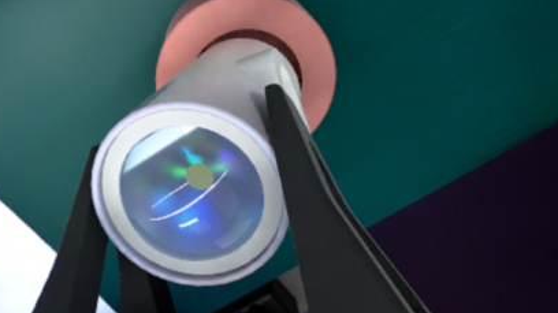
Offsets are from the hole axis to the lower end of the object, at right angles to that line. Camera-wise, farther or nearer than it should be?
Farther
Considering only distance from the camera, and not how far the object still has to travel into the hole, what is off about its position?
It is too far from the camera
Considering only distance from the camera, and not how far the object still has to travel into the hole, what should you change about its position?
Move it closer to the camera
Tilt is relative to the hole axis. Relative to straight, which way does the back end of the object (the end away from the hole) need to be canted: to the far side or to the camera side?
Far side
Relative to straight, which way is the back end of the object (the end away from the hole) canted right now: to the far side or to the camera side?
Camera side
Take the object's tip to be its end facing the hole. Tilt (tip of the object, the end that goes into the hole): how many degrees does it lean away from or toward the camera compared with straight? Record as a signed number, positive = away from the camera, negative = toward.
9°
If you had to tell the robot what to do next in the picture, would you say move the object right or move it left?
I'd say move it right.
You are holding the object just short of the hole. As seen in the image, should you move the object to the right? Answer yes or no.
Yes
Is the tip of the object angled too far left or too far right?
Too far right
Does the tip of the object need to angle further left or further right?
Further left
